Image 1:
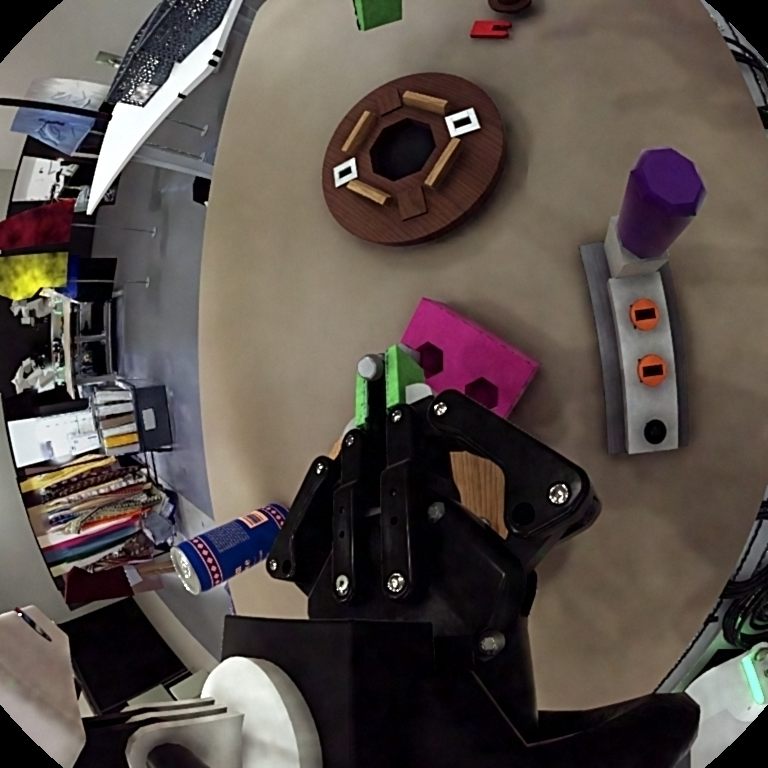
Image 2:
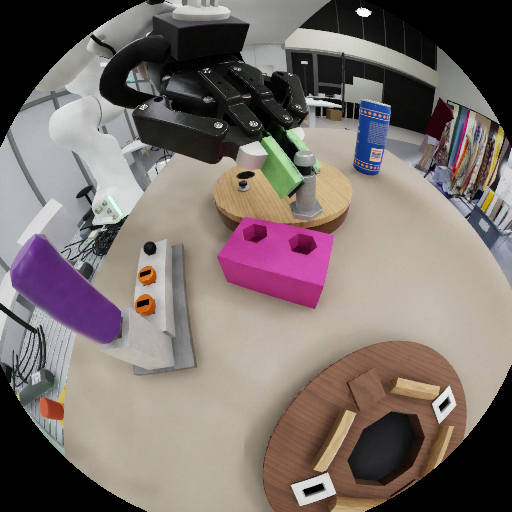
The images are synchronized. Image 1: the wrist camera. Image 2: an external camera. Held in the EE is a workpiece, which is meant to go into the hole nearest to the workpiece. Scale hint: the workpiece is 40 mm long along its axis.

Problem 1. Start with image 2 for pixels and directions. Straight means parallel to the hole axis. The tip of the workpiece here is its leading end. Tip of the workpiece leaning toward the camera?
No
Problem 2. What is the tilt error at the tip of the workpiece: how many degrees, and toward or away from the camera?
2° away from the camera
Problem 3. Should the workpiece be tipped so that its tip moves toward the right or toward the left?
Its tip should move toward the left.
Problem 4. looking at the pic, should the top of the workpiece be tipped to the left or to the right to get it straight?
right
